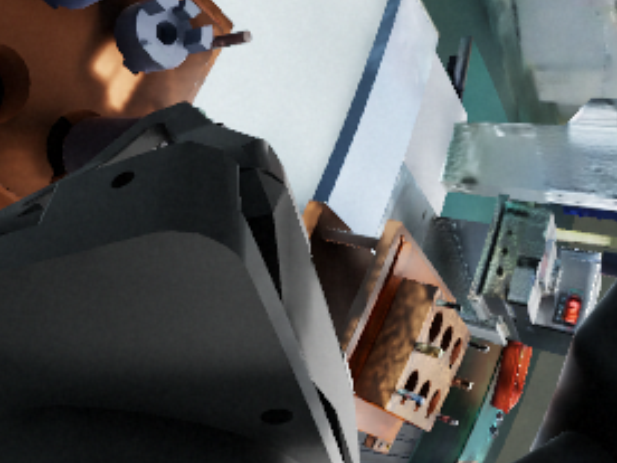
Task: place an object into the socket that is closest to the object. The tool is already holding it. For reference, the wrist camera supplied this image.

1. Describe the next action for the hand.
Swing the object's tail end 7° towards the camera, pivoting on its leading end. Shift the object 2.8 mm towards the camera. Then push it straight in.
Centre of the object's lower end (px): (94, 154)
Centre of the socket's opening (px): (80, 152)
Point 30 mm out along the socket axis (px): (118, 156)
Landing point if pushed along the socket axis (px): (86, 153)
